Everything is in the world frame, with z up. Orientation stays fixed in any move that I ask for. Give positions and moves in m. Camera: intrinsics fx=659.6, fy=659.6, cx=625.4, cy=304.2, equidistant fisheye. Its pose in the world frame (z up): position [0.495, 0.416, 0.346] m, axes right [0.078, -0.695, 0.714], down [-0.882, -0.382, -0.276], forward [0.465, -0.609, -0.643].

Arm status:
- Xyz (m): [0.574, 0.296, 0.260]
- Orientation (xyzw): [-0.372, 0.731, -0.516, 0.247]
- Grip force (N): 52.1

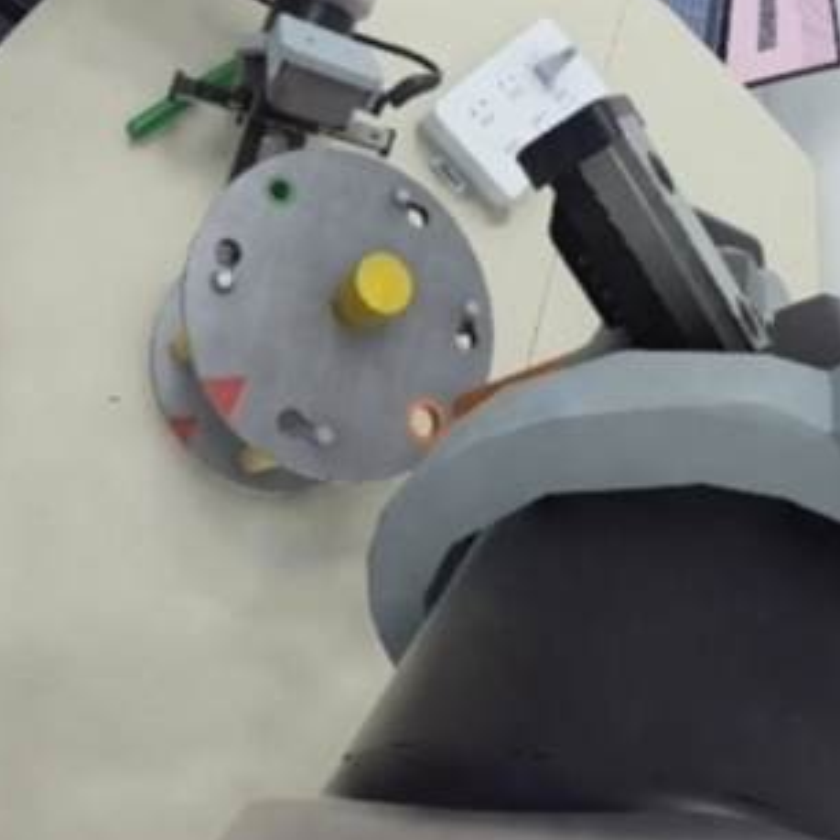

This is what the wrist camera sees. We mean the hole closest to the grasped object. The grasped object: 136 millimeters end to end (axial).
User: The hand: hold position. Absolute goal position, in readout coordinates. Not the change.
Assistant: [0.574, 0.296, 0.260]

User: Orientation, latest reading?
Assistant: [-0.372, 0.731, -0.516, 0.247]
